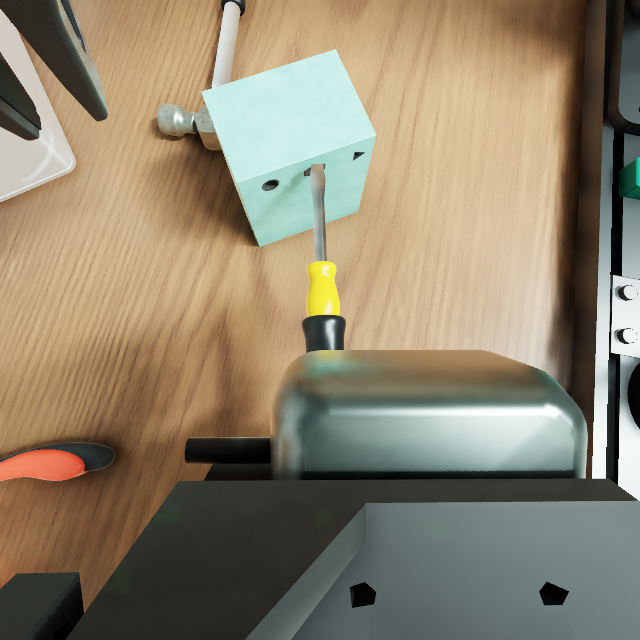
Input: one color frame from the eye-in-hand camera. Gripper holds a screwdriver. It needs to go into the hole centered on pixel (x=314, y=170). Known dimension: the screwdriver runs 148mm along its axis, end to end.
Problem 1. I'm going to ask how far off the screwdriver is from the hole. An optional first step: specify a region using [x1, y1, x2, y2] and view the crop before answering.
[270, 90, 400, 220]
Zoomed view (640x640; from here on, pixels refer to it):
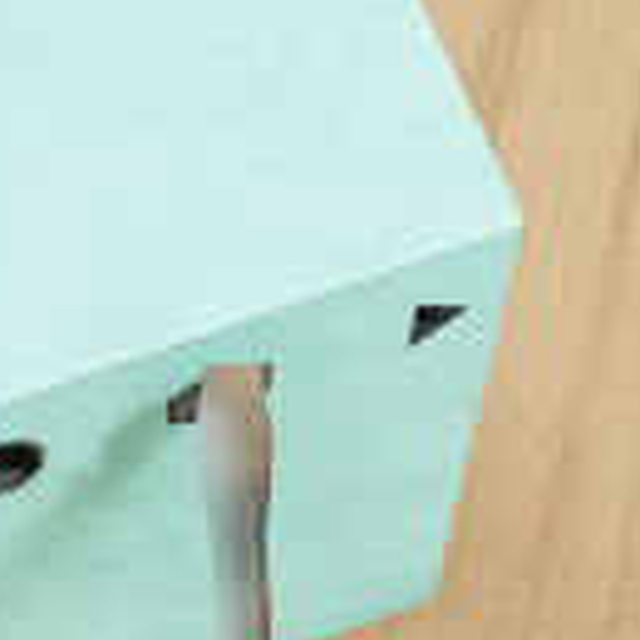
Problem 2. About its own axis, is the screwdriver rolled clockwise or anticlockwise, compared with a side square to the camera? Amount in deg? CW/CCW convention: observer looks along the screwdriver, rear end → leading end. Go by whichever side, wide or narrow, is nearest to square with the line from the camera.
Unclear from this view: probably between 26° clockwise and 4° anticlockwise. I'd look again from closer, or from another side.
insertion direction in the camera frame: [-0.37, -0.91, 0.18]
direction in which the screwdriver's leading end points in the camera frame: [-0.04, -0.98, 0.18]
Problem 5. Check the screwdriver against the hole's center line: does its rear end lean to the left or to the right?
left
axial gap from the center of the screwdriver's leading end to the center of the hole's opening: 3.8 mm
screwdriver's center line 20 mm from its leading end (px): (239, 577)
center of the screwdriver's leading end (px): (231, 366)
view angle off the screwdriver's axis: 58°
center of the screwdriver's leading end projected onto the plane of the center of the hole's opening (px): (215, 330)
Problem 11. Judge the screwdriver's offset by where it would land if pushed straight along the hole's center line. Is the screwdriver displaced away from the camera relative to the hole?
No
